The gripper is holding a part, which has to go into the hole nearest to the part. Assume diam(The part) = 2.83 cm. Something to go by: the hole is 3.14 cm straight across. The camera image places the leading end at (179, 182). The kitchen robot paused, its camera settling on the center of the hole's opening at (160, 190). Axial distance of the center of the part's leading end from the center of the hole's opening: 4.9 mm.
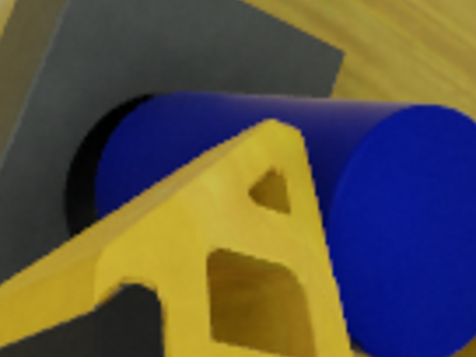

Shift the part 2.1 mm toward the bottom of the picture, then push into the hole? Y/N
Yes. It's already straight, so go ahead.

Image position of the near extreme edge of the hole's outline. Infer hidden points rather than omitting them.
(69, 165)

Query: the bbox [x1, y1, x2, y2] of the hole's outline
[64, 92, 245, 290]

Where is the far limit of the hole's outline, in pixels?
(241, 213)

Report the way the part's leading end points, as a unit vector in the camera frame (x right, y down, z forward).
[-0.61, 0.04, 0.79]

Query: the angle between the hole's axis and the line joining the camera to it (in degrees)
27.2

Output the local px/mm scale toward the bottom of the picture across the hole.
6.4

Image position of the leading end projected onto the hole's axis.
(174, 195)

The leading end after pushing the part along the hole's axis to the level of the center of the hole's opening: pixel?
(165, 178)

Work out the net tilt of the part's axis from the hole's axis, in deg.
1.6

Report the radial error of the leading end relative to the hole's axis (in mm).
2.1
